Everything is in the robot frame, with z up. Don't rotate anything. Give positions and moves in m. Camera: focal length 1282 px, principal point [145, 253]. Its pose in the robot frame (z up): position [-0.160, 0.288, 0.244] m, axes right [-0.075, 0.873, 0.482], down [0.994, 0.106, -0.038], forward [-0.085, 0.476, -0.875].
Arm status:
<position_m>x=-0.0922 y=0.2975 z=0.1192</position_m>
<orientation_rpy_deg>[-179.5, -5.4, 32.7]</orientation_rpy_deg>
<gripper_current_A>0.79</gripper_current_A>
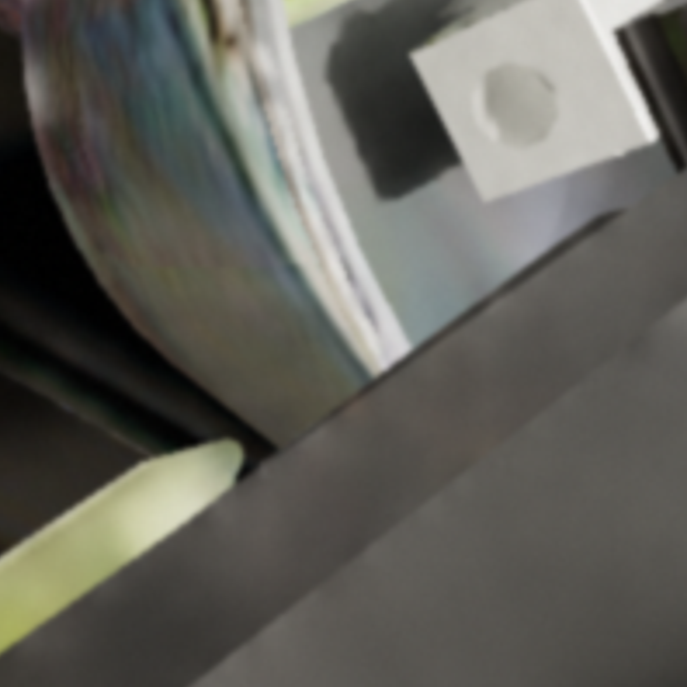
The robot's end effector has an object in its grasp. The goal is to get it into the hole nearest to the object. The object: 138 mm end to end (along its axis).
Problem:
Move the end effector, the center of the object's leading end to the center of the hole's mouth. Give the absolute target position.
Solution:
x=-0.1622 y=0.3854 z=0.0814
